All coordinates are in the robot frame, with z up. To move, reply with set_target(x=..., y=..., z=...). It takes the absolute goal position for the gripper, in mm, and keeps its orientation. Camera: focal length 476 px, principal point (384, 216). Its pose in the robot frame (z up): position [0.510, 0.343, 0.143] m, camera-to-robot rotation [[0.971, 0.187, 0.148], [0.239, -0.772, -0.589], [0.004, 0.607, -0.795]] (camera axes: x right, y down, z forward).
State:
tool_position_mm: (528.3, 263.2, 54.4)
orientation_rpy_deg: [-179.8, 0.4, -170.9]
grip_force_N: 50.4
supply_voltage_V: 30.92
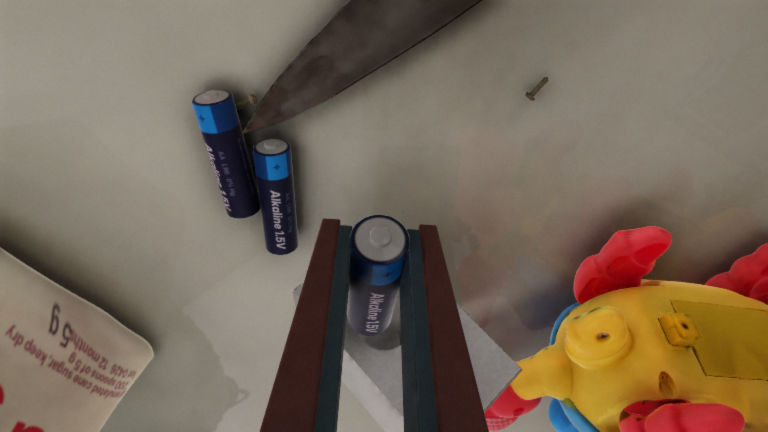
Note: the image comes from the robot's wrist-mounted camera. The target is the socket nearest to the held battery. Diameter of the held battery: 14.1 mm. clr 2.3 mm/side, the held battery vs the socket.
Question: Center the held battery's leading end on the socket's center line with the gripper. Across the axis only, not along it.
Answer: set_target(x=533.4, y=263.8, z=54.6)
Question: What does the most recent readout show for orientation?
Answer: [-179.8, 0.4, -170.9]
